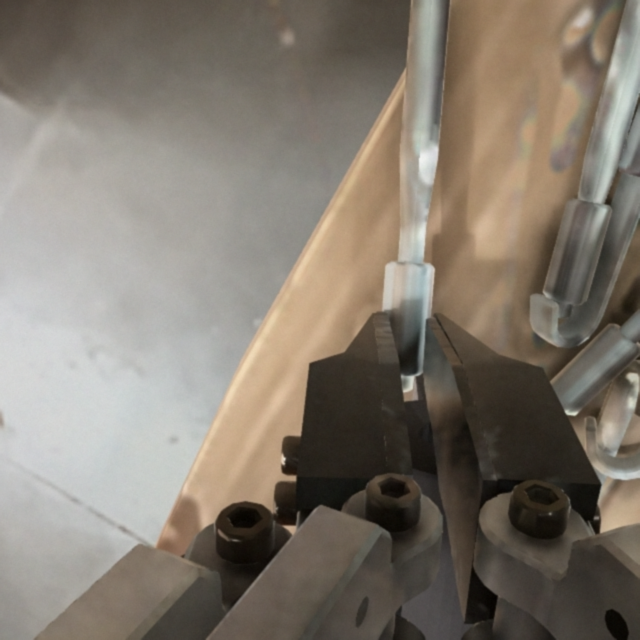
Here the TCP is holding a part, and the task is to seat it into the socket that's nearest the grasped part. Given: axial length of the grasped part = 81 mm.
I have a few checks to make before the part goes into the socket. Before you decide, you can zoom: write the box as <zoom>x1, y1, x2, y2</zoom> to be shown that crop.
<zoom>270, 250, 550, 530</zoom>
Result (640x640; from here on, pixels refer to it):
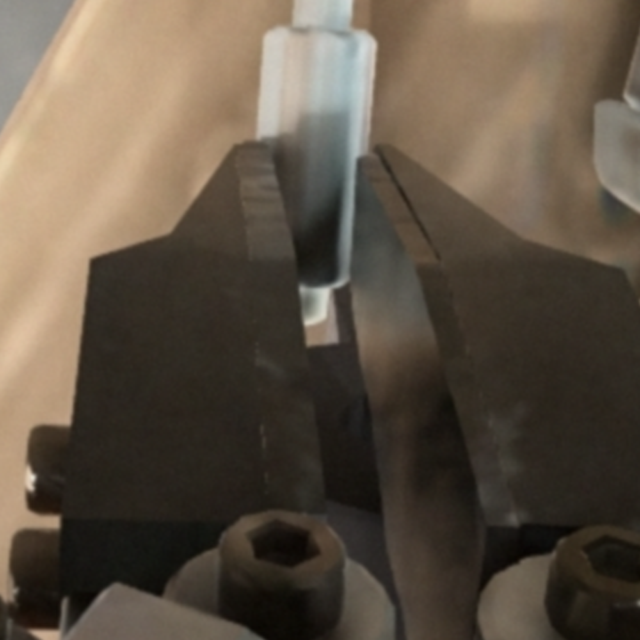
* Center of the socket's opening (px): [410, 423]
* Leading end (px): [298, 321]
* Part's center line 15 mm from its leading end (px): [312, 136]
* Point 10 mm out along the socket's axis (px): [425, 305]
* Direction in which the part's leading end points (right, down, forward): [-0.06, 0.99, 0.15]
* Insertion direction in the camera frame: [-0.06, 0.95, 0.31]
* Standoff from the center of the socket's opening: 5.8 mm
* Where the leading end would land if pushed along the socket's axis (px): [291, 387]
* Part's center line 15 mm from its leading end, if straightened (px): [315, 142]
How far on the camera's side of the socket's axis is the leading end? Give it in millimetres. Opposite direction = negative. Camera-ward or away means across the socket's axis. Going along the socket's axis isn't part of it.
-3.7
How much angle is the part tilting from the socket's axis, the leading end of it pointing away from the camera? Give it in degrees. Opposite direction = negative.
-9
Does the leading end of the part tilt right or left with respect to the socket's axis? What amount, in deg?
1° right
